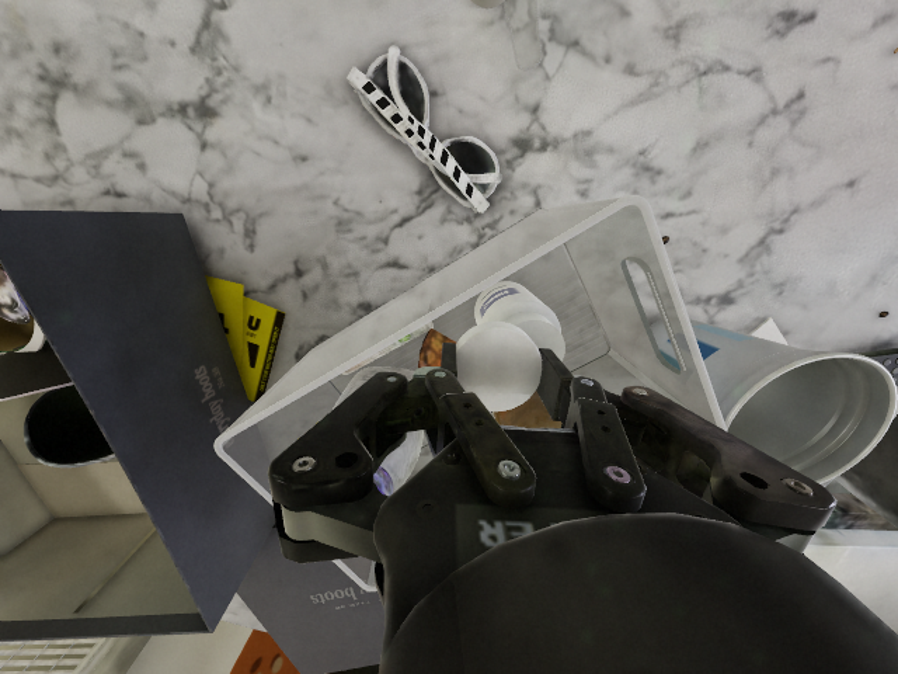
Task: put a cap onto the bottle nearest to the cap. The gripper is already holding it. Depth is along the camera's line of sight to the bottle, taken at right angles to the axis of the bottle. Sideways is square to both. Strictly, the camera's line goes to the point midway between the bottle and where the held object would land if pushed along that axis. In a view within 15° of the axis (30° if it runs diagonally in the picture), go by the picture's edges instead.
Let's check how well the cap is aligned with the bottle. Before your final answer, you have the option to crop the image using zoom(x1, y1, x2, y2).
zoom(330, 210, 620, 500)
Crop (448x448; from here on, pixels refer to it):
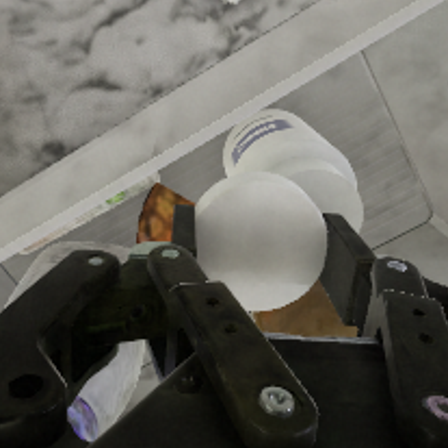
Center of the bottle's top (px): x=310, y=220
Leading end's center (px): x=252, y=235
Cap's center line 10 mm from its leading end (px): x=257, y=245
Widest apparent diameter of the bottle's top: 107 px
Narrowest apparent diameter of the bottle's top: 94 px
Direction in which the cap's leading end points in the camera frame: [-0.01, -0.28, 0.96]
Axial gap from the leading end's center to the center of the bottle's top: 14.3 mm
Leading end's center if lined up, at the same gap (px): x=320, y=236
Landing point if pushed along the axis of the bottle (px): x=247, y=219
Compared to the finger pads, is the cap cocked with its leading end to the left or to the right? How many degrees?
0 degrees
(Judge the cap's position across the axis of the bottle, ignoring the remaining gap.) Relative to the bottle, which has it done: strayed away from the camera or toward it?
toward
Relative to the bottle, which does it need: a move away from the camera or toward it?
away
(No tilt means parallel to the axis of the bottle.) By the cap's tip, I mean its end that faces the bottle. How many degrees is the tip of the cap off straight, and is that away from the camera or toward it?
4°, away from the camera
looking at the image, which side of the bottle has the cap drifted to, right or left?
left
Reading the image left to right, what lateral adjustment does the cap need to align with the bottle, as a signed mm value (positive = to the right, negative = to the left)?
+21.4 mm
